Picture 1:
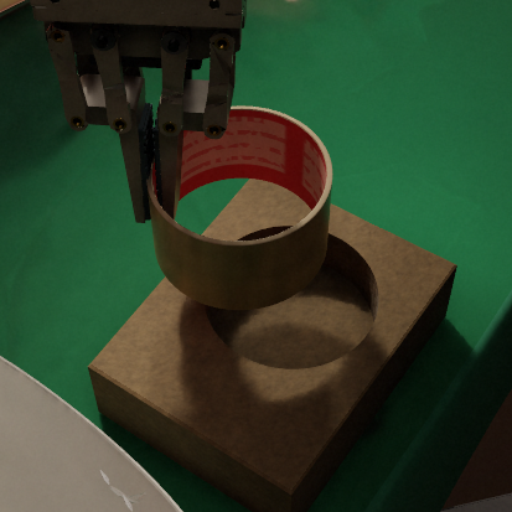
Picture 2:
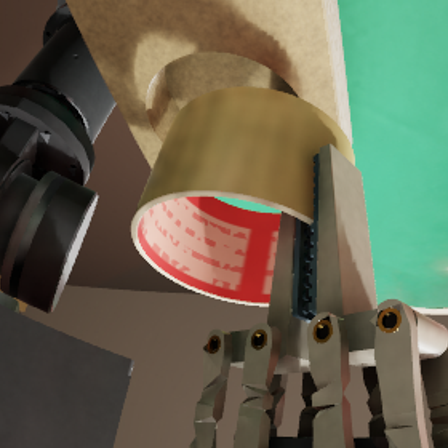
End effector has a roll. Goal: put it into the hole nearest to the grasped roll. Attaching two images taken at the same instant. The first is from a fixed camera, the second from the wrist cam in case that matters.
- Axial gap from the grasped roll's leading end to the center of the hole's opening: 31.5 mm
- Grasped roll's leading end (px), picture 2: (259, 160)
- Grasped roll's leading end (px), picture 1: (239, 239)

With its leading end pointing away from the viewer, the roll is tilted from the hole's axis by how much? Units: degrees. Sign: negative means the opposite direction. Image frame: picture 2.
-1
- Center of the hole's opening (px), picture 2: (224, 122)
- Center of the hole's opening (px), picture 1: (290, 294)
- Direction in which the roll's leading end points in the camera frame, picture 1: [0.13, 0.60, 0.79]
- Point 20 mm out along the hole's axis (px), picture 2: (214, 151)
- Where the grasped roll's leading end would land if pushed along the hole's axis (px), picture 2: (271, 112)
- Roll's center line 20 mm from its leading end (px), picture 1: (239, 213)
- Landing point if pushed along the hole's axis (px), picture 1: (240, 277)

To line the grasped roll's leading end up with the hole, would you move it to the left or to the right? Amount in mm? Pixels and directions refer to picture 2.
20.4 mm left
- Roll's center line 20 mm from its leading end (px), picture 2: (251, 197)

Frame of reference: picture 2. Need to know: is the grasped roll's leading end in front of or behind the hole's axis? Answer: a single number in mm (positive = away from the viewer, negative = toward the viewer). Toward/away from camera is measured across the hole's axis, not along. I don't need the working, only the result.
-15.5
